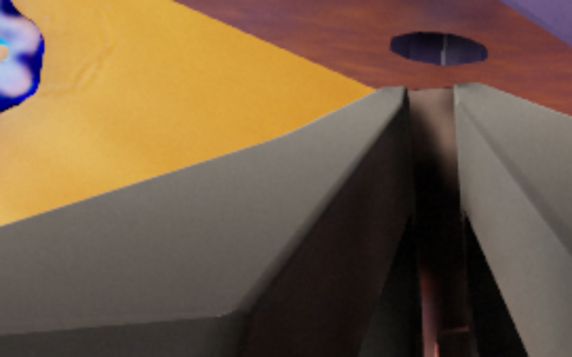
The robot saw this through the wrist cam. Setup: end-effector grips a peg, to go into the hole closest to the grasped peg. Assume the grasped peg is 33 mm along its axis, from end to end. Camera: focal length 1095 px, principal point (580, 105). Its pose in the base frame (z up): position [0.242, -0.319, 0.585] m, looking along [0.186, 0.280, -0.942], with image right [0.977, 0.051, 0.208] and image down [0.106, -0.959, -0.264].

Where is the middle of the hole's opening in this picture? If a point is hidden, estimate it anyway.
(438, 49)
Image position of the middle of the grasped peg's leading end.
(431, 88)
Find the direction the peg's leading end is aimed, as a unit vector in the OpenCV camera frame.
[-0.06, -1.00, -0.04]
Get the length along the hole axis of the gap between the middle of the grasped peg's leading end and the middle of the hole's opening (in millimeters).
4.2
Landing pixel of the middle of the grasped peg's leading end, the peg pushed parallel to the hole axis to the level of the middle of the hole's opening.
(435, 48)
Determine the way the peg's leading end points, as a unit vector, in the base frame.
[-0.17, 0.94, 0.29]
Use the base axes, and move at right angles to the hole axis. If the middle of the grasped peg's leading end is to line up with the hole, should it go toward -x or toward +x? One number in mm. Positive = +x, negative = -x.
0.3
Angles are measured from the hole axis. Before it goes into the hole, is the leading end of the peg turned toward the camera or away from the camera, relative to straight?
toward
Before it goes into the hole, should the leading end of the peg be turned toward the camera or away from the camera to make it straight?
away
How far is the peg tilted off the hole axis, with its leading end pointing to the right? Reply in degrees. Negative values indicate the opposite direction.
-9
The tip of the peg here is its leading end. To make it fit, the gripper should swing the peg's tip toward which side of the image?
Right
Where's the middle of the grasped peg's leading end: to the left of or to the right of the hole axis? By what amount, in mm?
0.3 mm left
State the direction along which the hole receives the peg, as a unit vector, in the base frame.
[0.00, 1.00, 0.00]
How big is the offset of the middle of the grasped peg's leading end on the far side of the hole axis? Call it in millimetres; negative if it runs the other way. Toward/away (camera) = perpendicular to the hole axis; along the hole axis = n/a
-0.1
